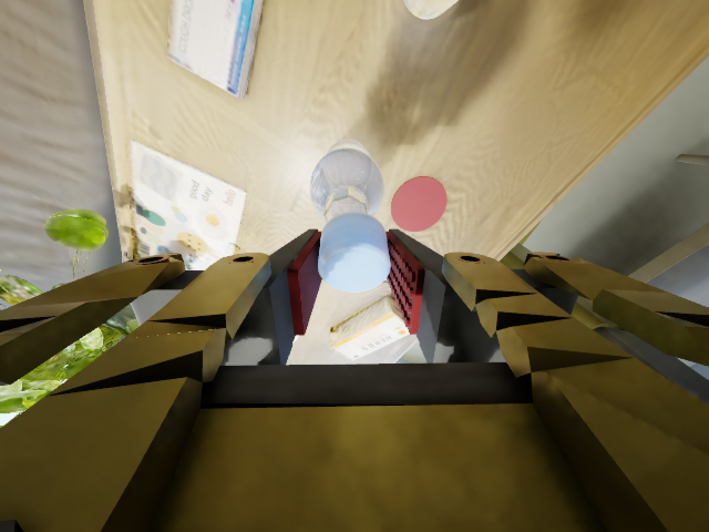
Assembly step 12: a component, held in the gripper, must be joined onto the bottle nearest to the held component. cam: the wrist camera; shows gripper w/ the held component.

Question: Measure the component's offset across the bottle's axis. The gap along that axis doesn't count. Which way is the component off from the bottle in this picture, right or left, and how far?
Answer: Right, 3.7 mm
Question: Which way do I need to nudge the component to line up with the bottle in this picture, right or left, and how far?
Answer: Left, 3.7 mm
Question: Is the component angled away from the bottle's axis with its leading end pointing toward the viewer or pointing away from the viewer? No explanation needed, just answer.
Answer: toward
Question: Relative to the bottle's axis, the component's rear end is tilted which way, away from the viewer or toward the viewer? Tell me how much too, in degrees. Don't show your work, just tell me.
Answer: away, 13°
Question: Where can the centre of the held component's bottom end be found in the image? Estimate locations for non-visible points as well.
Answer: [353, 238]
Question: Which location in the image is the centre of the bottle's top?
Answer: [346, 217]
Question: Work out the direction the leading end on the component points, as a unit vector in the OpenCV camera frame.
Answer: [-0.02, -0.73, 0.68]
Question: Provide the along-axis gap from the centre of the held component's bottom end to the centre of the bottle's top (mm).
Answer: 23.1 mm
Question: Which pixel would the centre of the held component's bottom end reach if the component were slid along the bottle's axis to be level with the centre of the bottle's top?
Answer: [353, 221]
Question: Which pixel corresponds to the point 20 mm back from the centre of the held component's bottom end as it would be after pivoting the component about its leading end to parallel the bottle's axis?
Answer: [354, 259]
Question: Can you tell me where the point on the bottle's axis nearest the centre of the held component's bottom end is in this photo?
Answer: [346, 234]
